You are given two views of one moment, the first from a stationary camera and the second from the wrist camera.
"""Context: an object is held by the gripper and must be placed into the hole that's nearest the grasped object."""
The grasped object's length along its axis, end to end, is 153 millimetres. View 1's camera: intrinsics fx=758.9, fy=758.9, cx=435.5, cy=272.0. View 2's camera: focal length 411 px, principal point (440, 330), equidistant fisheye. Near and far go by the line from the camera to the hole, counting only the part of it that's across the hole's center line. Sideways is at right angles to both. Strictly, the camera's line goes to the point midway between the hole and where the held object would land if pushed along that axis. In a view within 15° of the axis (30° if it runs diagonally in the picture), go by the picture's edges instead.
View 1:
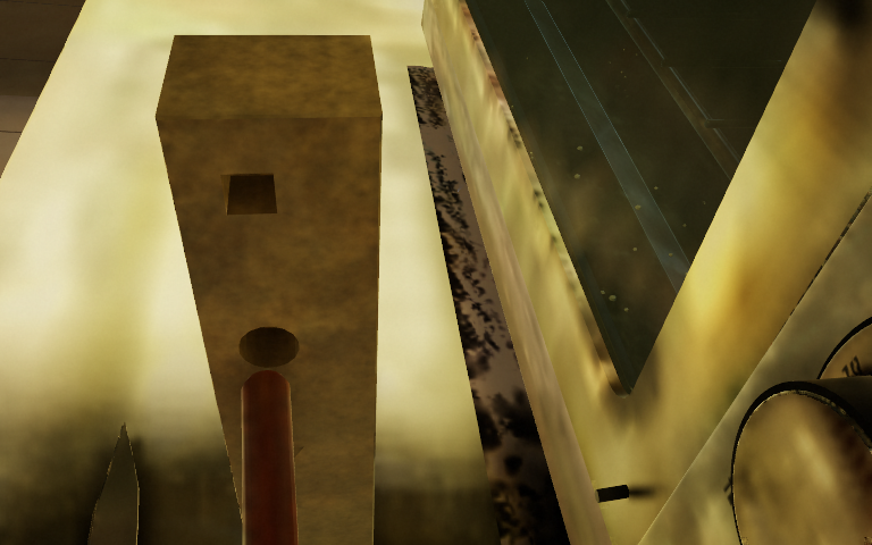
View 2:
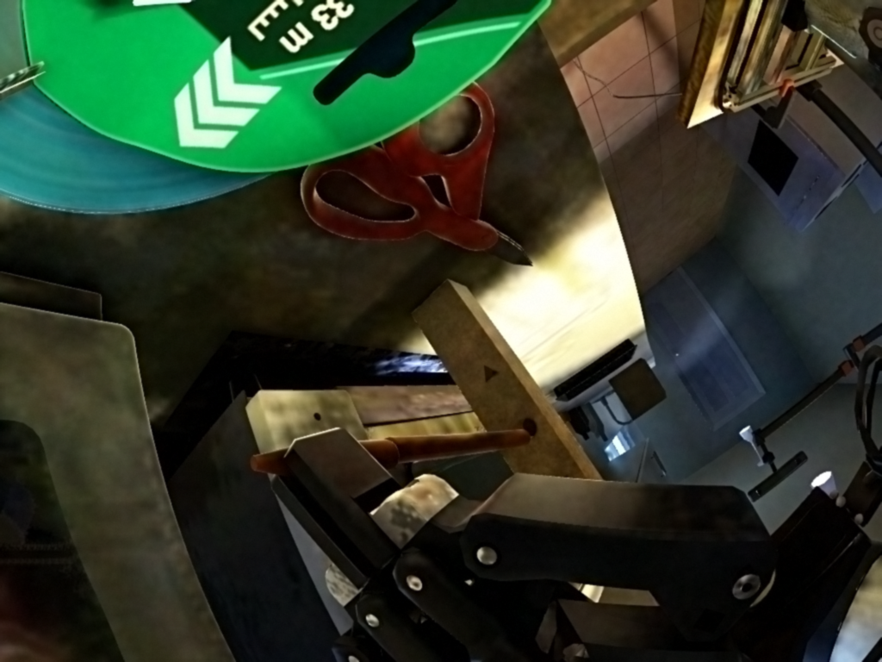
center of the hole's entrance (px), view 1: (269, 347)
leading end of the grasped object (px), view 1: (265, 380)
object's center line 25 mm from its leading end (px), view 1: (269, 509)
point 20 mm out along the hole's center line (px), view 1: (266, 430)
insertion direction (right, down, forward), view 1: [-0.14, -0.69, 0.71]
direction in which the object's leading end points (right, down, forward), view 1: [-0.16, -0.76, 0.62]
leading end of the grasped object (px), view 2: (524, 437)
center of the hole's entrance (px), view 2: (526, 427)
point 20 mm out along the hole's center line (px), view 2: (514, 432)
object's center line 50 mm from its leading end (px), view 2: (475, 444)
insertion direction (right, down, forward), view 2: [0.51, 0.10, 0.86]
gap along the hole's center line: 12 mm
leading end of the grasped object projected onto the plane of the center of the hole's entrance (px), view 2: (531, 434)
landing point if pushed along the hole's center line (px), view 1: (267, 331)
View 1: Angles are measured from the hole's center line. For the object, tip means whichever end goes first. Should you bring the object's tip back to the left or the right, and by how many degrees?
The right, 3°
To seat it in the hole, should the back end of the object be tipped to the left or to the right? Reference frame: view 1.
left
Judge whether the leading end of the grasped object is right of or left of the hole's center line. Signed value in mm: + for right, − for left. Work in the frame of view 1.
0
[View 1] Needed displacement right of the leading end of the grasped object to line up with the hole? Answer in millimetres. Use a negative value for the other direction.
0
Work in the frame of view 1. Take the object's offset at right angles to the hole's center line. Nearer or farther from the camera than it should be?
nearer
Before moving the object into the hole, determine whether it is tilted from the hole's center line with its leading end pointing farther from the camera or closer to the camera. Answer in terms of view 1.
closer
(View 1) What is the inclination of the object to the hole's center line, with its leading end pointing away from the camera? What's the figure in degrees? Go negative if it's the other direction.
-7
